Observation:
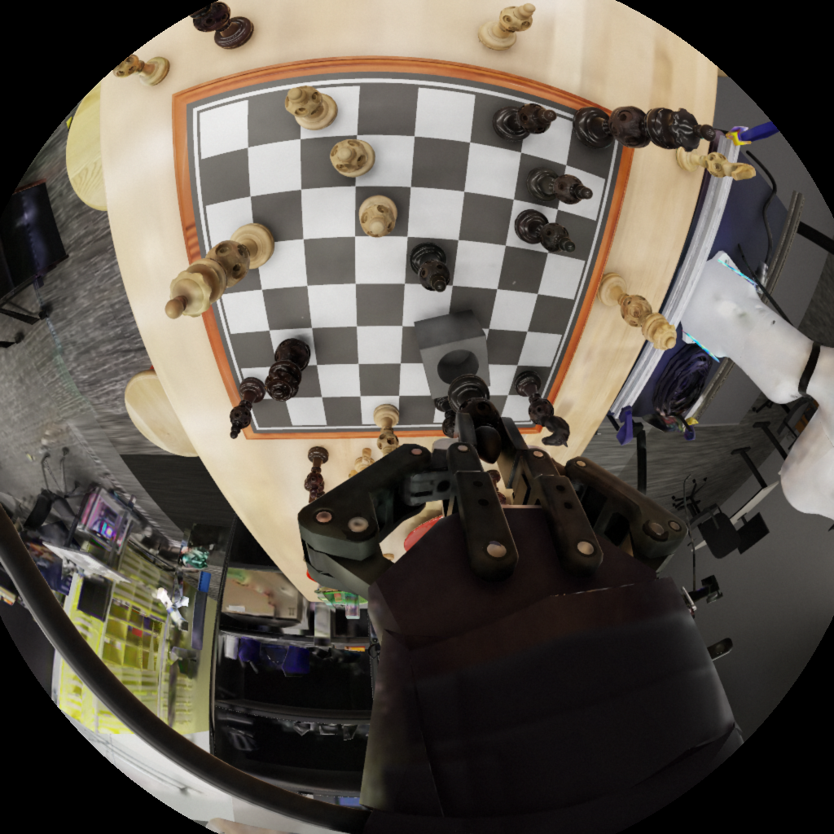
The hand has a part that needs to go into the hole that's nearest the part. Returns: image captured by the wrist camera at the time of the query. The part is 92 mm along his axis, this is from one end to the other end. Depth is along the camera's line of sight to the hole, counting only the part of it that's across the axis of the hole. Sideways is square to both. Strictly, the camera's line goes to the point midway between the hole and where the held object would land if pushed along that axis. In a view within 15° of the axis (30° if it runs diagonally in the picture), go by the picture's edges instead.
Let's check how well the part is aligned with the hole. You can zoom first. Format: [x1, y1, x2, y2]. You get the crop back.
[340, 290, 610, 560]
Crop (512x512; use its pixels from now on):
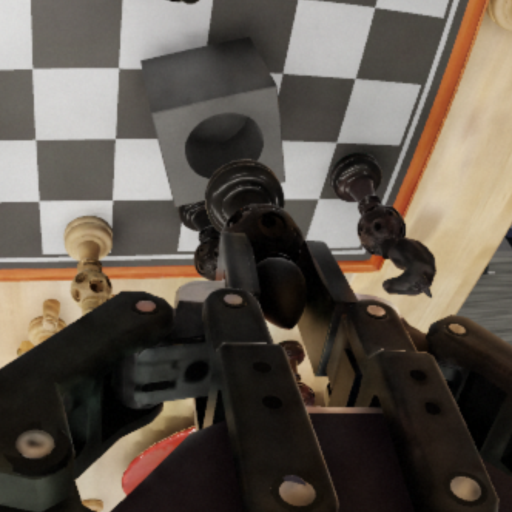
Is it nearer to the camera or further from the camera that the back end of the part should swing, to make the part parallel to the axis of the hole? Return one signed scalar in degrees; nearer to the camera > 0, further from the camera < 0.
-20.3
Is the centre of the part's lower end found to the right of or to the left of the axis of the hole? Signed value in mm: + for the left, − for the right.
-0.4
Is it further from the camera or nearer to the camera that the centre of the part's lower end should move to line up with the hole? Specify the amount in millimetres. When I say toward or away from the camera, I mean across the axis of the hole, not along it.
0.4 mm further
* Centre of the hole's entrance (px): (224, 147)
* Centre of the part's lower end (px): (242, 195)
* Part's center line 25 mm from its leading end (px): (251, 221)
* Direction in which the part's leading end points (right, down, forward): [0.02, -0.42, 0.91]
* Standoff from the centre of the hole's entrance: 31.6 mm
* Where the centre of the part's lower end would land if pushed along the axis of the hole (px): (225, 146)
